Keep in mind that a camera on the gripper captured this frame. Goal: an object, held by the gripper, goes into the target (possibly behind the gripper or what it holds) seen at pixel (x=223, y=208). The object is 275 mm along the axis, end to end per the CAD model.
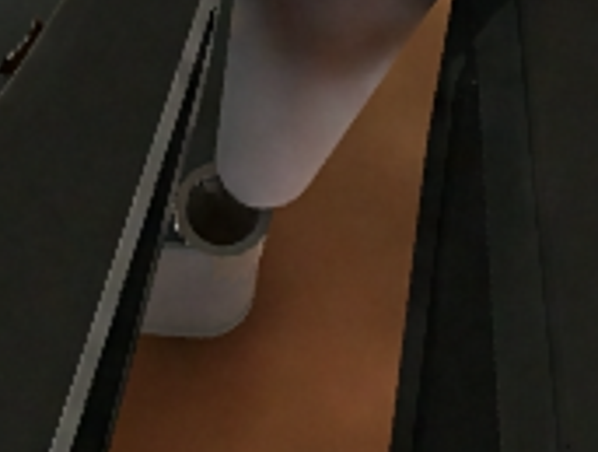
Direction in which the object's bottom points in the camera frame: [-0.06, 0.31, 0.95]
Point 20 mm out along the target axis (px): (231, 172)
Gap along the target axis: 3.9 mm
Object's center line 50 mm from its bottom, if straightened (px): (292, 59)
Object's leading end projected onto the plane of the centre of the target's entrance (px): (258, 177)
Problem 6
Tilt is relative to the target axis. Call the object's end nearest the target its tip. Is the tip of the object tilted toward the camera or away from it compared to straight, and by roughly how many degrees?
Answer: Away from the camera, 11°
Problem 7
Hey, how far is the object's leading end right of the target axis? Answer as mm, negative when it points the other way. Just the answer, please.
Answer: 4.5
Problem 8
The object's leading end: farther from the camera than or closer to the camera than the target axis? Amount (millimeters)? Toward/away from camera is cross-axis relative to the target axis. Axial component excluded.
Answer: Farther, 6.7 mm
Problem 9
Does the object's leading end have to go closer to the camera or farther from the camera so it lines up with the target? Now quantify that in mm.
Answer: Closer, 6.7 mm
